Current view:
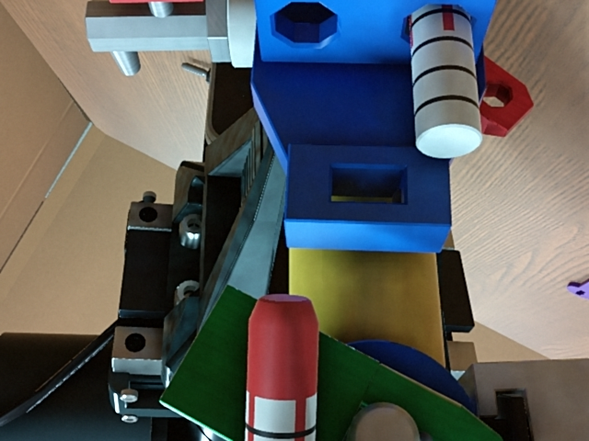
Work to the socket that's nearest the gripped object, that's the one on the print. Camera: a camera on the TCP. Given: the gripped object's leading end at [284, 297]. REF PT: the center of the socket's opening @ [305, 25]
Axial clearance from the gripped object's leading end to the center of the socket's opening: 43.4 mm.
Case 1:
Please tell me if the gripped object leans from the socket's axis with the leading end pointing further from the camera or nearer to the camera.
nearer
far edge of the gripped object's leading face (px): [285, 293]
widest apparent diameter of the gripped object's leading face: 61 px
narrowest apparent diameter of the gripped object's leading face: 9 px
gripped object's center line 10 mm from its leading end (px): [282, 374]
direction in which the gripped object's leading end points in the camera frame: [0.03, -1.00, -0.04]
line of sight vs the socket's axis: 51.0 degrees
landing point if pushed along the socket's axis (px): [295, 25]
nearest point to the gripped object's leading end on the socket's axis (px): [296, 298]
